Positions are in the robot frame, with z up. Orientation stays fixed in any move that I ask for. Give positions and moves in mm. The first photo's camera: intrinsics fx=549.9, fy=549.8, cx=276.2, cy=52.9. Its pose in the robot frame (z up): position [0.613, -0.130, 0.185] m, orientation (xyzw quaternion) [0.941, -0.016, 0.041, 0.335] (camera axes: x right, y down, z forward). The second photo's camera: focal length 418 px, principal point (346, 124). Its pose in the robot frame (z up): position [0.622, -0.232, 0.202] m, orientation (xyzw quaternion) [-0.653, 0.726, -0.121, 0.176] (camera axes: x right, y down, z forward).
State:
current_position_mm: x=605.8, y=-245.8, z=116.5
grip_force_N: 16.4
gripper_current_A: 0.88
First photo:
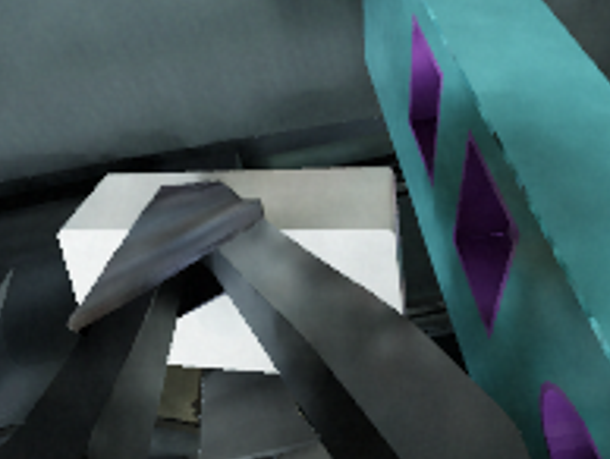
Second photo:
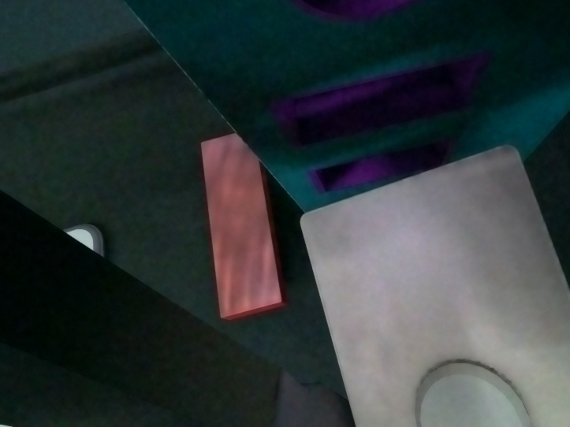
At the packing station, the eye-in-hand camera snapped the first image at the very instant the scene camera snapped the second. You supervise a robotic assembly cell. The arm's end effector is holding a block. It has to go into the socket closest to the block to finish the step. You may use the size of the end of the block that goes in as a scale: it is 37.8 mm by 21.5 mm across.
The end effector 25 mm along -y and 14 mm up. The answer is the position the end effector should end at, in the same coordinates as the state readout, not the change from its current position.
x=605.8, y=-270.8, z=130.5

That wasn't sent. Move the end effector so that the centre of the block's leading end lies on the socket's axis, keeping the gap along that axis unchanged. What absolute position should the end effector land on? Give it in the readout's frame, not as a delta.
x=605.6, y=-244.0, z=112.2
